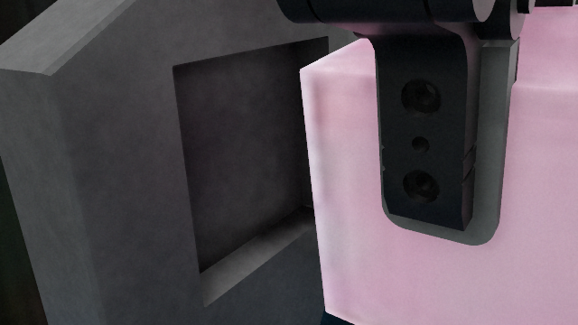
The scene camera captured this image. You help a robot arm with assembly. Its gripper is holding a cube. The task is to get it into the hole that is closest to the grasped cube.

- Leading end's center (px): (376, 149)
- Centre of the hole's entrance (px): (272, 158)
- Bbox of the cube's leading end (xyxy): [296, 6, 422, 312]
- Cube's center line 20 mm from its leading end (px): (443, 160)
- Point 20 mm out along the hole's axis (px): (326, 169)
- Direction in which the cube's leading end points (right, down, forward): [-0.81, -0.18, 0.56]
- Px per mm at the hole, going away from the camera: 1.9
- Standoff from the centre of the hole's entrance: 30.8 mm
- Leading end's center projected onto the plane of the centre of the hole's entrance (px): (291, 134)
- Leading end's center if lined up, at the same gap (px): (358, 176)

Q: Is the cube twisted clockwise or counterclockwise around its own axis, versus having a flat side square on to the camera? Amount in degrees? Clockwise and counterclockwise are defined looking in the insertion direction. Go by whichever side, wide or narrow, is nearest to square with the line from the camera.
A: 28.2 degrees counterclockwise

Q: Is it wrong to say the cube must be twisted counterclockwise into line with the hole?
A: Yes

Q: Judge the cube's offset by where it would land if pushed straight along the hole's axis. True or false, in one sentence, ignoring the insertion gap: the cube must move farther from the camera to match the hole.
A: False, it must not move farther from the camera.

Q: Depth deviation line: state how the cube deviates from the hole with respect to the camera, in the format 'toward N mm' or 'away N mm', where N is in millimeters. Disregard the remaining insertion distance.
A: away 8.0 mm

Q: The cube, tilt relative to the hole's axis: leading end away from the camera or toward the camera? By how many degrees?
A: 0.3 degrees toward

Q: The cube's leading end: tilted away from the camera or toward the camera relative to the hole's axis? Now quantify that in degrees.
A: 0.3 degrees toward
